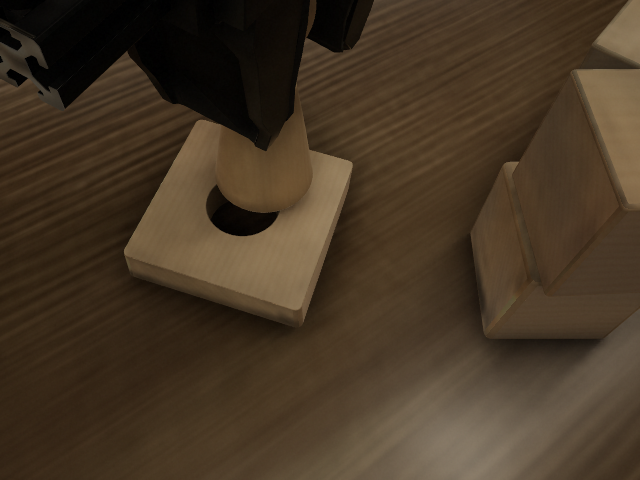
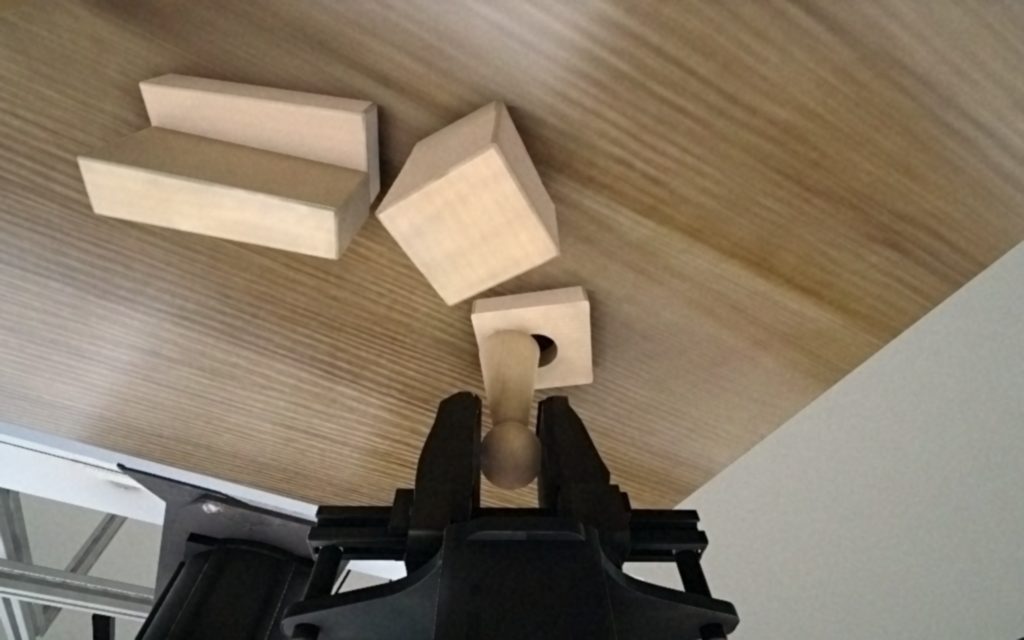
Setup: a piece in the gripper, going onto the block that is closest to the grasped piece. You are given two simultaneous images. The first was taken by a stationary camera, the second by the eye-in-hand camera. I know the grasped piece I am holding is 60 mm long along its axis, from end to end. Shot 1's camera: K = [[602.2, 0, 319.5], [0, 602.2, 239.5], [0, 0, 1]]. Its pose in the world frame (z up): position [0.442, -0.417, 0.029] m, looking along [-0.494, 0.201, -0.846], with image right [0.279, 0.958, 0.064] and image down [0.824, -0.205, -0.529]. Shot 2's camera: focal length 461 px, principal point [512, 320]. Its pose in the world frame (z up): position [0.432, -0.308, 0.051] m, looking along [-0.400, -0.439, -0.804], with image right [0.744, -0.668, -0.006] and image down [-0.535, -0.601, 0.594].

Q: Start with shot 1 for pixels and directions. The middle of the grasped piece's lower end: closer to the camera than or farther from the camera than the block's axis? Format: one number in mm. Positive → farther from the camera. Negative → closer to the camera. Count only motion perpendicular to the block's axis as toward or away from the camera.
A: 9
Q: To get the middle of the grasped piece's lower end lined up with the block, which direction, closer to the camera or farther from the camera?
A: Closer
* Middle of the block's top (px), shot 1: [244, 205]
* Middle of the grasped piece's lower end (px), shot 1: [264, 172]
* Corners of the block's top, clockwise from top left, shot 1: [198, 117], [354, 161], [300, 312], [118, 255]
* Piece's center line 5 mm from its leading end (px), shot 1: [263, 160]
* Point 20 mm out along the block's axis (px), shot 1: [240, 152]
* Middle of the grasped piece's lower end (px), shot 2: [509, 352]
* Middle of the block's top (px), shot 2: [535, 350]
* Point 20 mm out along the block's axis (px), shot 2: [537, 386]
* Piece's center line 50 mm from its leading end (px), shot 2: [510, 455]
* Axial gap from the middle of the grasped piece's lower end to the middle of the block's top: 1 mm
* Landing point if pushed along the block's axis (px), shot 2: [509, 351]
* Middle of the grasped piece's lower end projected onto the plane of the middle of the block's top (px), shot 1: [264, 175]
